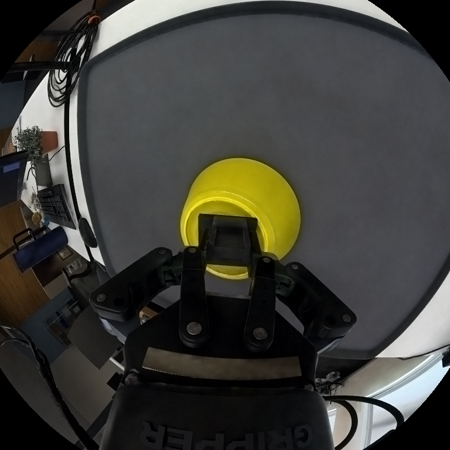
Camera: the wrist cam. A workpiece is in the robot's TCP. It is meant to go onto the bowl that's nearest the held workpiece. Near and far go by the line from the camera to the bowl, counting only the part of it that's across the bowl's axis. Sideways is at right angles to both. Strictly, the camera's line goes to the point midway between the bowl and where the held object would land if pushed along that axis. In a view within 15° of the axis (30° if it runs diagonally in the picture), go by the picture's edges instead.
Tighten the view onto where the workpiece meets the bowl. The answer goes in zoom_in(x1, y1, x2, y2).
zoom_in(120, 120, 320, 320)
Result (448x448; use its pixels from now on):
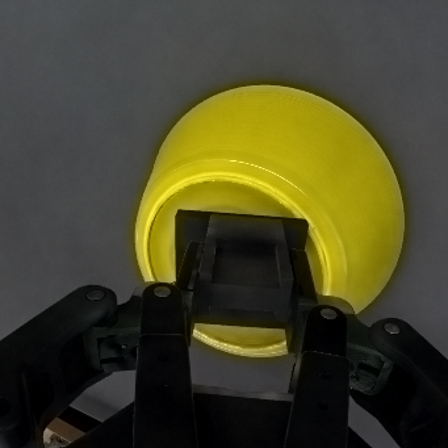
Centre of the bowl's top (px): x=230, y=270
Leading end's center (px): x=237, y=272
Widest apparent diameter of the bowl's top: 224 px
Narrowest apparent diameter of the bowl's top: 182 px
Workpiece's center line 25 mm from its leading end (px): x=236, y=302
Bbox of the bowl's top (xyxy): [134, 159, 344, 357]
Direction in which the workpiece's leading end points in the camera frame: [0.02, -0.42, 0.91]
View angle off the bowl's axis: 37 deg
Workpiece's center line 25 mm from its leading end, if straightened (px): x=216, y=300

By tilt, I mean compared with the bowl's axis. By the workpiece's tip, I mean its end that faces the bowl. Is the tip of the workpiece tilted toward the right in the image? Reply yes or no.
no

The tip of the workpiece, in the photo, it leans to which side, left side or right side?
left

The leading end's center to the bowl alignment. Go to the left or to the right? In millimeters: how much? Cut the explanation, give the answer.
3.6 mm left

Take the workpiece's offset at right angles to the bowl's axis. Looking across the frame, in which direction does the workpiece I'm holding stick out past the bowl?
To the right.

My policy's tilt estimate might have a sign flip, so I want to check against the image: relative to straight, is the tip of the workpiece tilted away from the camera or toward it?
The tip is tilted away from the camera.

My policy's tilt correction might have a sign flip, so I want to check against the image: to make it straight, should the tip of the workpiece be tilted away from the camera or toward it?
The tip should be tilted toward the camera.

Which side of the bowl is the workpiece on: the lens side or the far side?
the lens side

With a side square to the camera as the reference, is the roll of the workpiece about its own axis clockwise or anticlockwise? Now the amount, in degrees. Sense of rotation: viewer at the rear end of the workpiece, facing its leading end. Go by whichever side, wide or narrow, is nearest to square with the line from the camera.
2 deg clockwise
